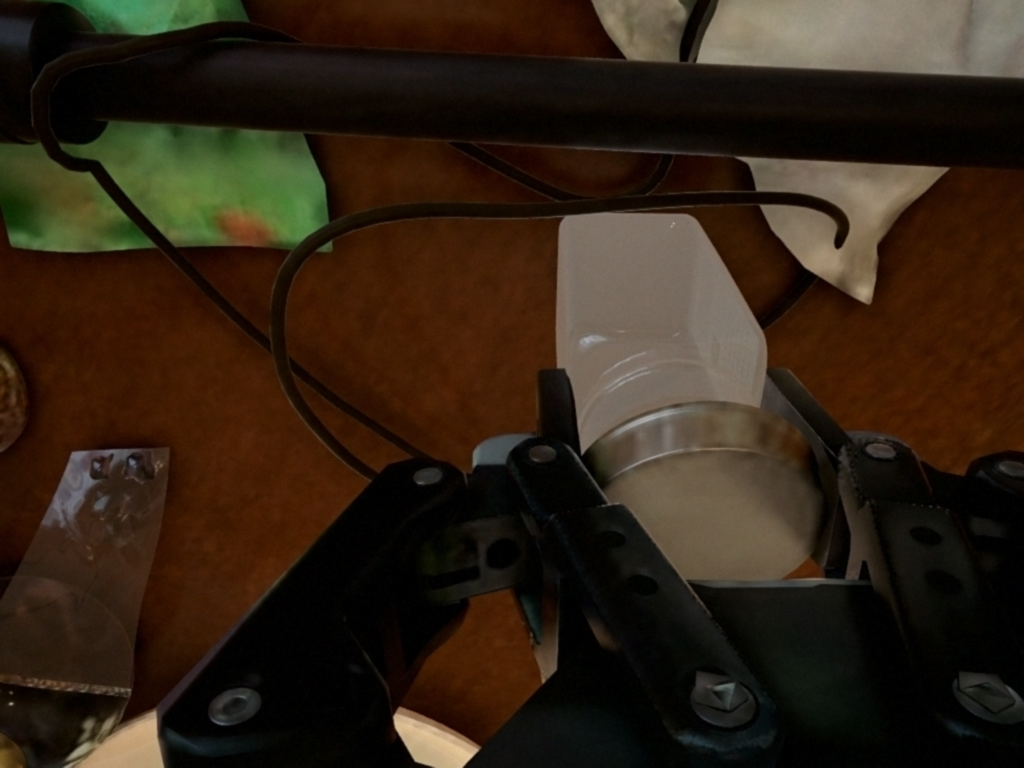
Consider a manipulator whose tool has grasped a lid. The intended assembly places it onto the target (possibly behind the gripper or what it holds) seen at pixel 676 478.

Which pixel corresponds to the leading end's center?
(689, 488)
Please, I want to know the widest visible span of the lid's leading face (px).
250 px
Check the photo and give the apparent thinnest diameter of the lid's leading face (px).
160 px
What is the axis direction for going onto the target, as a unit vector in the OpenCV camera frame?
[0.01, -0.49, 0.87]
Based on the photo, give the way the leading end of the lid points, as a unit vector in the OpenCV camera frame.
[0.01, -0.66, 0.75]
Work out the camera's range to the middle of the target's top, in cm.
15.1 cm
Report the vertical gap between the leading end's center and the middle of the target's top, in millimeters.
6.2 mm
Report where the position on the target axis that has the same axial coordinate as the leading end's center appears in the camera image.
(682, 498)
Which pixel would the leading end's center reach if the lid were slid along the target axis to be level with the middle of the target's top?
(683, 469)
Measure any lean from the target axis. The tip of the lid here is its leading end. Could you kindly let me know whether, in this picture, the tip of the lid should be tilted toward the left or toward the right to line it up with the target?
The tip should be tilted toward the left.
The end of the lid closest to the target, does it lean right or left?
It leans right.
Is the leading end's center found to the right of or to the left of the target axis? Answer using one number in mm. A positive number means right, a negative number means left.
1.7
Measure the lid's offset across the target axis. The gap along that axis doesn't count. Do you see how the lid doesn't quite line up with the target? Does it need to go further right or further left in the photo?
It needs to go further left.
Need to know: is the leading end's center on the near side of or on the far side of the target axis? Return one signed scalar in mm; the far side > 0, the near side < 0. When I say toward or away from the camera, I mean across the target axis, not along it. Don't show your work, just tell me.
-1.7
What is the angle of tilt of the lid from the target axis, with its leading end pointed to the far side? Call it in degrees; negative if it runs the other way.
-11.2
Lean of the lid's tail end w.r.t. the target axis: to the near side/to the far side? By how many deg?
Far side, 11.2°
